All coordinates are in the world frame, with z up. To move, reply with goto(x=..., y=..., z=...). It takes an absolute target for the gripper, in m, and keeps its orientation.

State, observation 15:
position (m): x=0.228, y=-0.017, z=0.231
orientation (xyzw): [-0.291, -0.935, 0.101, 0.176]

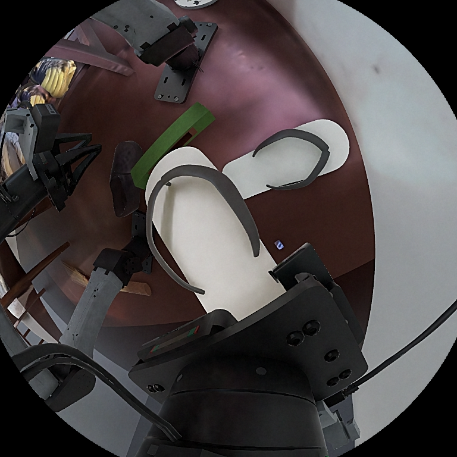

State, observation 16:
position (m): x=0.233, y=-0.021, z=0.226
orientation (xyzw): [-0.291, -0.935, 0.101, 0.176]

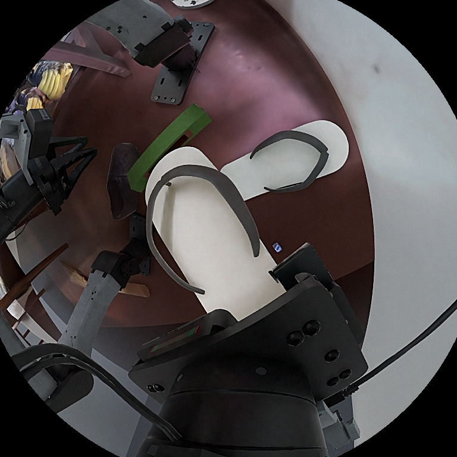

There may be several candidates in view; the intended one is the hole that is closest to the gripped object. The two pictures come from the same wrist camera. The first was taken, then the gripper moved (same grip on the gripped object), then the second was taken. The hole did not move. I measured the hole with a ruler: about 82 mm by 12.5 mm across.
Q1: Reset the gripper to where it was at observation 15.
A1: goto(x=0.228, y=-0.017, z=0.231)
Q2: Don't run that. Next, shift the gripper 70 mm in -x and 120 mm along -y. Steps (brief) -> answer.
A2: Now at x=0.233, y=-0.021, z=0.226
Move by x=-0.070, y=-0.120, z=0.000
x: 0.233 - 0.070 = 0.163
y: -0.021 - 0.120 = -0.141
z: 0.226 + 0.000 = 0.226
So: goto(x=0.163, y=-0.141, z=0.226)
